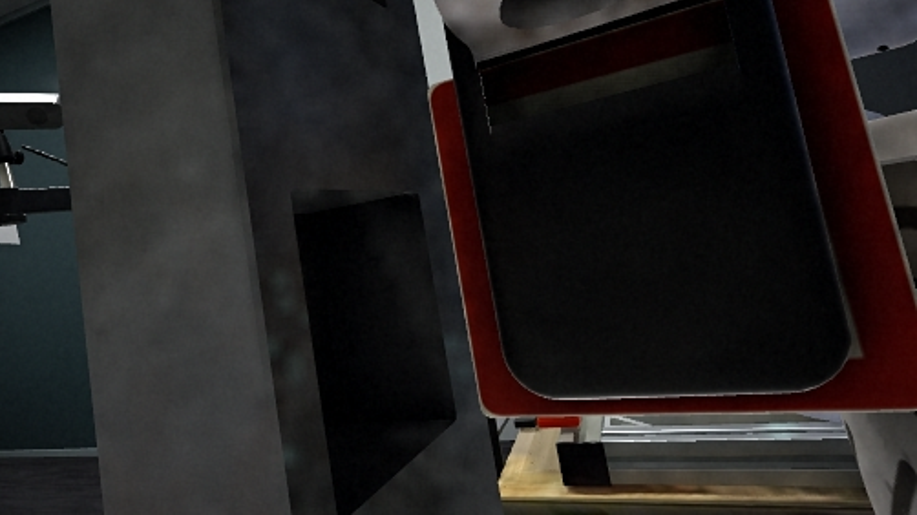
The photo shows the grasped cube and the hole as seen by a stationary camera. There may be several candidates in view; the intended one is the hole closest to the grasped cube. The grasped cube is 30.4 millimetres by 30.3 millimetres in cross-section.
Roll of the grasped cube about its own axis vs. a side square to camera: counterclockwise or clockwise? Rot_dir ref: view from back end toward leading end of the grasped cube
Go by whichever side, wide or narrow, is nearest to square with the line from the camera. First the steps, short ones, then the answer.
Across its leading end, its midline runs from [473, 112] to [522, 383]
Square to the camera, that would run from [472, 111] to [523, 382]
So it's rolled about 2° clockwise
Final answer: Clockwise
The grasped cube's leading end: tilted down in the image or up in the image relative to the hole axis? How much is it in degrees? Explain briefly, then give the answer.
Leading end at [496, 243]
30 mm back along its center line: [834, 190]
If it were straight, that would be at [836, 194]
The difference has a component of 4.4 px up in the image
At about 11.67 px/mm, that's 4.4 / 11.67 = 0.4 mm
Its back end leans asin(0.4 / 30) = 1° that way, so its leading end points down in the image
Final answer: Down, 1°
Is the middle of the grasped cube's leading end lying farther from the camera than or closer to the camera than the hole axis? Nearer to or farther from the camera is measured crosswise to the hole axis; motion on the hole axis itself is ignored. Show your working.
Leading end at [496, 243], hole at [387, 322]
Gap along the axis ≈ 13.8 mm
Pushed straight in, it lands at [386, 259]
Its miss has a component of 7.8 px farther from the camera
Scale that way ≈ 3.8 px/mm
Offset = 7.8 / 3.8 = 2.1 mm
Final answer: Farther
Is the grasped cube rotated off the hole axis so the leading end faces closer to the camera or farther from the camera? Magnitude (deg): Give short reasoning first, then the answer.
If it were straight, the grasped cube would be seen about 73° from end-on
It's seen about 75° from end-on
Its back end leans 75 - 73 = 2° farther from the camera, so its leading end points closer to the camera
Final answer: Closer, 2°
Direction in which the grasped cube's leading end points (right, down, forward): [-0.85, 0.20, 0.49]
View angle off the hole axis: 63°
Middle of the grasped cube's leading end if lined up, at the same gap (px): [502, 313]
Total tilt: 1°
